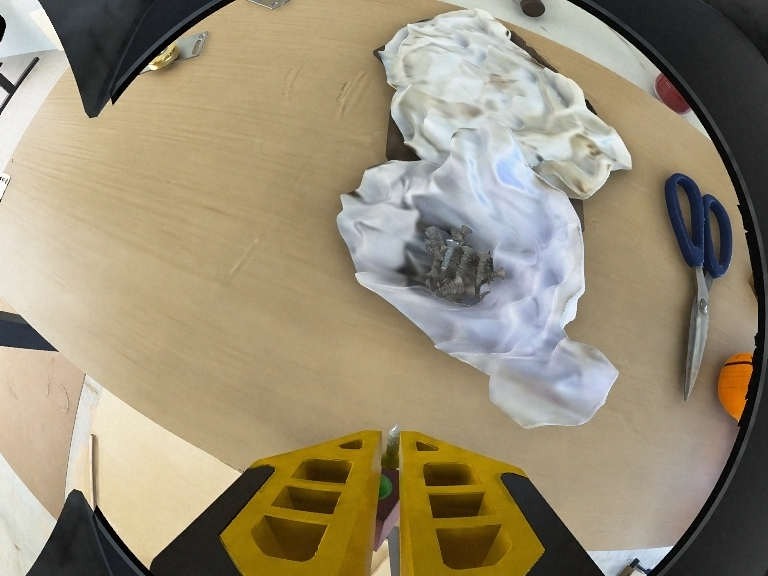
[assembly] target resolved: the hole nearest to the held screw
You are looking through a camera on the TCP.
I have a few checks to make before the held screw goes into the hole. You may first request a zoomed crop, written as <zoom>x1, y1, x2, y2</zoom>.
<zoom>320, 360, 480, 520</zoom>
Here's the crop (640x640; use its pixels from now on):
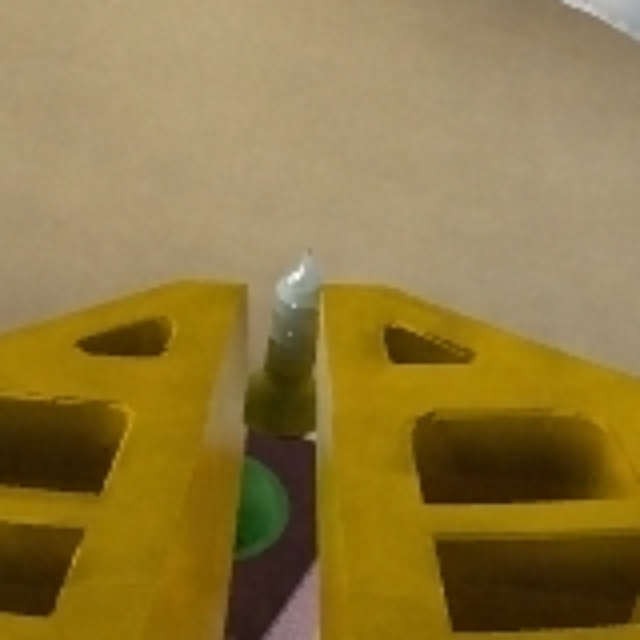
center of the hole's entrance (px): (212,502)
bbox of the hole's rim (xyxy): [146, 454, 277, 552]
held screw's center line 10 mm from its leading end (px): (297,316)
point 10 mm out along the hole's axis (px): (226,425)
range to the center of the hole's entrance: 11.9 cm
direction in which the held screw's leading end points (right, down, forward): [-0.11, 0.94, 0.32]
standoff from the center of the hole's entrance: 16.0 mm
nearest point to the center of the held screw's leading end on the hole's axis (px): (235,373)
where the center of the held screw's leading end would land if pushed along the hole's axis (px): (252,537)
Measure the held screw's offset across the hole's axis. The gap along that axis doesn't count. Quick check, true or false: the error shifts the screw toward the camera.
True
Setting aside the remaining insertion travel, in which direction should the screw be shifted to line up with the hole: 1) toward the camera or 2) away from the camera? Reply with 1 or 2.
2
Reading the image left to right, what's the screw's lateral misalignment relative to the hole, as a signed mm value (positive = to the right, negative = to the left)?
+3.8 mm
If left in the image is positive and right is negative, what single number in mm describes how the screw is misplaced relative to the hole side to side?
-3.8 mm
